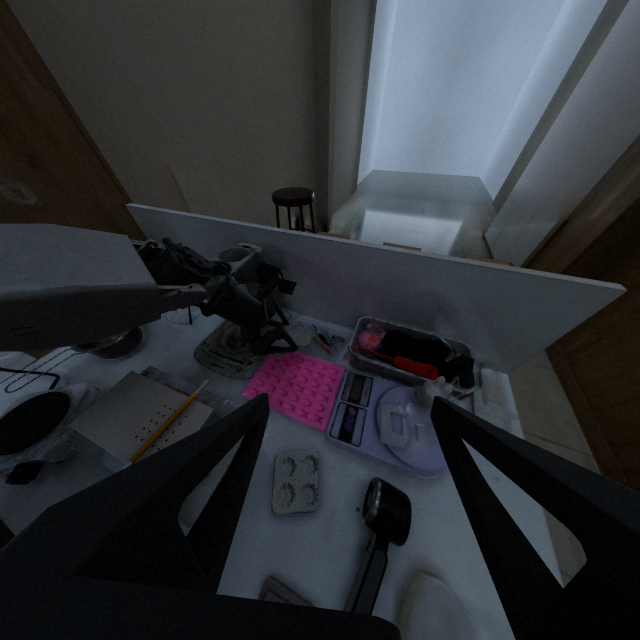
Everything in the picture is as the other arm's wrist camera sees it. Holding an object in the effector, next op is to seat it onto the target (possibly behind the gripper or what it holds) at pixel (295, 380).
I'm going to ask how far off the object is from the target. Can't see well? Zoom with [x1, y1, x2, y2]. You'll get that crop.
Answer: [190, 290, 380, 480]
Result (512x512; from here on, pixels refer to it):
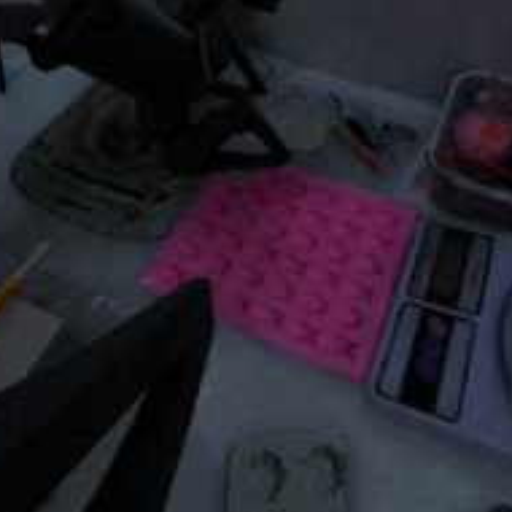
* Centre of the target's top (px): [283, 244]
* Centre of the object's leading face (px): [268, 135]
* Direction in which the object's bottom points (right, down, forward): [0.07, 0.77, 0.63]
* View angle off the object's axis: 46°
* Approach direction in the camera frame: [0.01, 0.68, 0.74]
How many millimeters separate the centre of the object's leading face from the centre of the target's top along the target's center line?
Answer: Hard to tell at this size: probably 48 to 95 mm. A closer look would help.
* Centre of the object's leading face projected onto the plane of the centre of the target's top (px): [279, 187]
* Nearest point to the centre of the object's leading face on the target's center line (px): [272, 195]
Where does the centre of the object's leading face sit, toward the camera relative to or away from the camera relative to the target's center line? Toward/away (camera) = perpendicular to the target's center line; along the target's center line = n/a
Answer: Away
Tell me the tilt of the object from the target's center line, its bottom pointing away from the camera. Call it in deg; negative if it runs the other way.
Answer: -9
